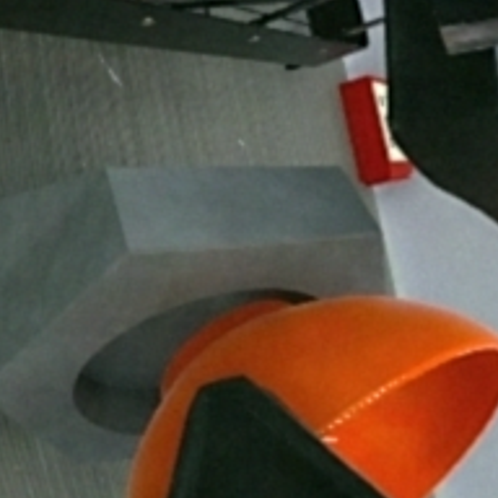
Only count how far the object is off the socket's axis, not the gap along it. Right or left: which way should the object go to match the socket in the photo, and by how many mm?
Left, 8.4 mm

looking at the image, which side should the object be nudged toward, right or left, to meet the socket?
left

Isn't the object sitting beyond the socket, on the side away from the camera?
No

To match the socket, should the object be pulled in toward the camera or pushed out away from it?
Pushed out

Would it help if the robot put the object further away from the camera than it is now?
Yes

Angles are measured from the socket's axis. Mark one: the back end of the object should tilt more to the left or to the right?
left

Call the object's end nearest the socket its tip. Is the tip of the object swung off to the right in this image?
No.

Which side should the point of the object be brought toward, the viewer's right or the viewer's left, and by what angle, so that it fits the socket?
The viewer's right, 13°

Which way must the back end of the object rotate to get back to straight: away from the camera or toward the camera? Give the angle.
Away from the camera, 5°

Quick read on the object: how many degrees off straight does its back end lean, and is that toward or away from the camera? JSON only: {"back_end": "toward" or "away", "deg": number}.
{"back_end": "toward", "deg": 5}

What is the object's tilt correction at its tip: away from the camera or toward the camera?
The tip needs 5° toward the camera.
